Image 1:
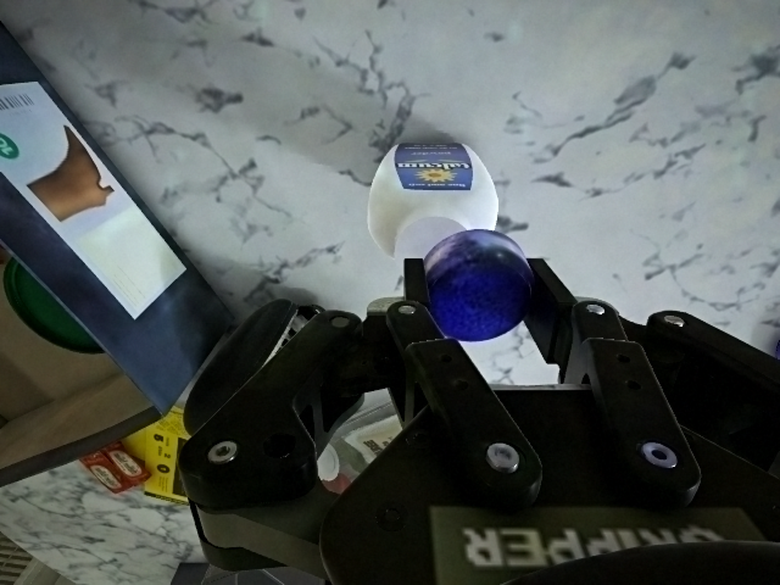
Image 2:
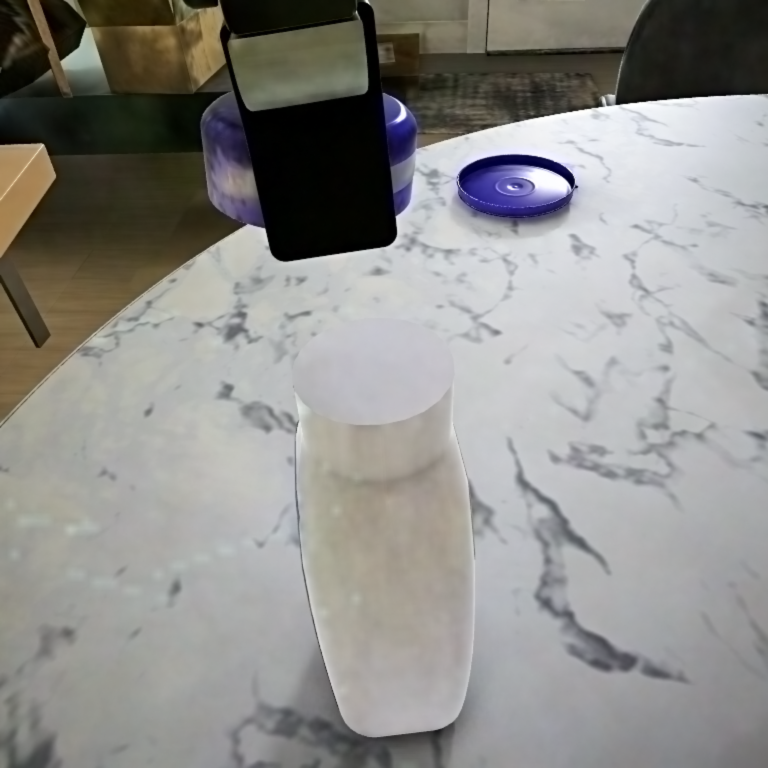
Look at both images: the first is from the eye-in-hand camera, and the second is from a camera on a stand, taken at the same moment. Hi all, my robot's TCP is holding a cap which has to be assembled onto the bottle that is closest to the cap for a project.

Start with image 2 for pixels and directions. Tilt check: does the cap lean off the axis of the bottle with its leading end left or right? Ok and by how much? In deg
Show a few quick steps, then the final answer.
Leading end at (311,191)
10 mm back along its center line: (310,140)
If it were straight, that would be at (304,141)
The difference has a component of 5.9 px right
At about 5.32 px/mm, that's 5.9 / 5.32 = 1.1 mm
Its rear end leans asin(1.1 / 10) = 6° that way, so its leading end points left
=> 6° left
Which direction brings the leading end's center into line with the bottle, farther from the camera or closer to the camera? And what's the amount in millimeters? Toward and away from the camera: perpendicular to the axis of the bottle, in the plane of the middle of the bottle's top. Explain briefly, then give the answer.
Image 2: leading end at (311,191), bottle at (372,366)
Image 1: leading end at (471,276), bottle at (434,254)
Let g be the gap along the axis, d the offset away from image 2's camera, and s the offset to the right in image 2
s ≈ -8.5 mm
In image 2 it looks 35.5 mm out along the axis: 0.75 g + 0.66 d + 0.03 s = 35.5
In image 1 it looks 13.4 mm across the axis (right is positive): 0.99 d - 0.1 s = 13.4
Solving: g = 36.5 mm, d = 12.7 mm
=> 12.7 mm closer
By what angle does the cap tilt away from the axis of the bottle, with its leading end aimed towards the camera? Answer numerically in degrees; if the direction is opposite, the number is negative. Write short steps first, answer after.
Leading end at (311,191)
10 mm back along its center line: (310,140)
If it were straight, that would be at (304,141)
The difference has a component of 1.5 px farther from the camera
At about 2.14 px/mm, that's 1.5 / 2.14 = 0.7 mm
Its rear end leans asin(0.7 / 10) = 4° that way, so its leading end points closer to the camera
=> +4
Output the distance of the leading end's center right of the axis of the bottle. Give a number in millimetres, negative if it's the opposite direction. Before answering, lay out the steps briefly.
Leading end at (311,191), bottle at (372,366)
Gap along the axis ≈ 36.4 mm
Pushed straight on, it lands at (331,335)
Its miss has a component of 37.3 px left
Scale that way ≈ 4.38 px/mm
Offset = 37.3 / 4.38 = 8.5 mm
=> -8.5
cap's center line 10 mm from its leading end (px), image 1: (476,292)
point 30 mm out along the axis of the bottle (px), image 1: (435,286)
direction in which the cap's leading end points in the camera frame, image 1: [-0.01, -0.59, 0.81]
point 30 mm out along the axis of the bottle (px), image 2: (362,248)
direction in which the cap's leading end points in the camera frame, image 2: [-0.05, 0.79, 0.62]
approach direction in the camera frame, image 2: [0.05, 0.73, 0.68]
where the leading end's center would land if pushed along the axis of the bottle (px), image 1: (464,237)
